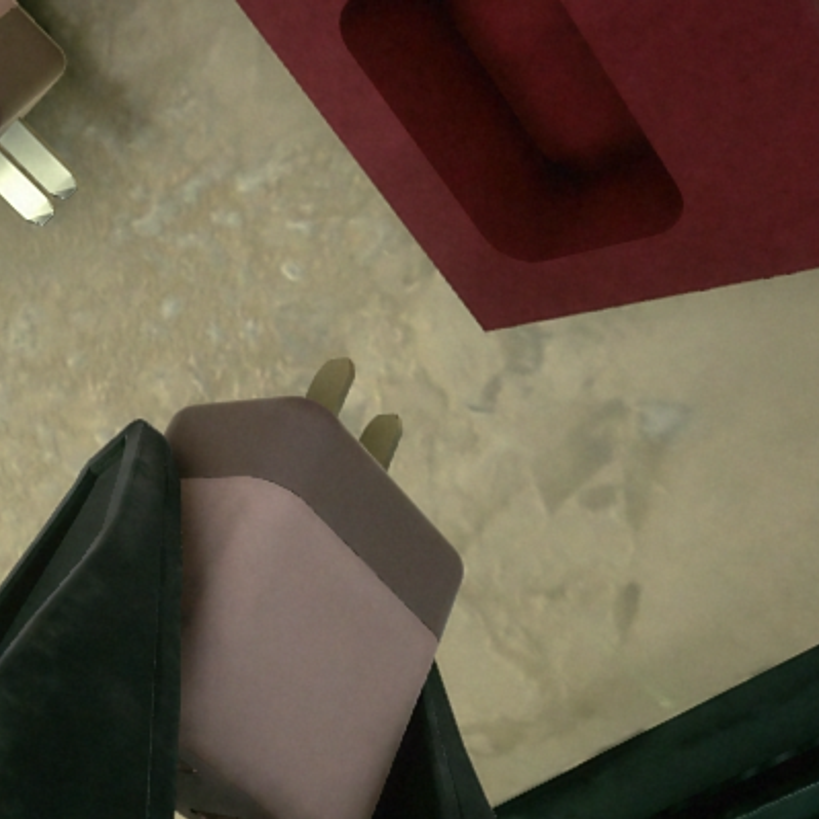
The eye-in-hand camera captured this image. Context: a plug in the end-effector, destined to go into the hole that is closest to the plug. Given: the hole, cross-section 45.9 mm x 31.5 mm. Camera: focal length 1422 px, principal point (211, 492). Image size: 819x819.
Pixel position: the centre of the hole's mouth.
(508, 116)
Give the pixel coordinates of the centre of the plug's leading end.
(365, 389)
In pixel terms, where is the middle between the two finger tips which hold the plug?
(214, 579)
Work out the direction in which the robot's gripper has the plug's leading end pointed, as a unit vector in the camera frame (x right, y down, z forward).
[0.38, -0.82, 0.42]
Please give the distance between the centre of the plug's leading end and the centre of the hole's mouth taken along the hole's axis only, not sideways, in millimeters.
26 mm
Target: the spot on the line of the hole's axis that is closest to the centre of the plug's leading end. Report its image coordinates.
(422, 253)
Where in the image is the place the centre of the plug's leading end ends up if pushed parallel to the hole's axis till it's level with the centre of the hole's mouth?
(443, 263)
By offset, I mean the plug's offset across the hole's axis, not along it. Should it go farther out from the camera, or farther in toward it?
Farther in toward the camera, 32 mm.
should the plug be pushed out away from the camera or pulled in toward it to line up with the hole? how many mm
pulled in toward the camera, 32 mm
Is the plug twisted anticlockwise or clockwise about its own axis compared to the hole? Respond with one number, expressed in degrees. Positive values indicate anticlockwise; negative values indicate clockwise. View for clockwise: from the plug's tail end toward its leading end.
-7
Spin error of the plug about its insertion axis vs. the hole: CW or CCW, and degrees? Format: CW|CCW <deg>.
CW 7
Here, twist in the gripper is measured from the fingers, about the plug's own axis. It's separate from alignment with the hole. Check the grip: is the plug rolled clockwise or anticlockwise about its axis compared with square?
clockwise
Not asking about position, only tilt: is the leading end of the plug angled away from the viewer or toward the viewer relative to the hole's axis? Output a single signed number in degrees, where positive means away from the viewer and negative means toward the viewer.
-1
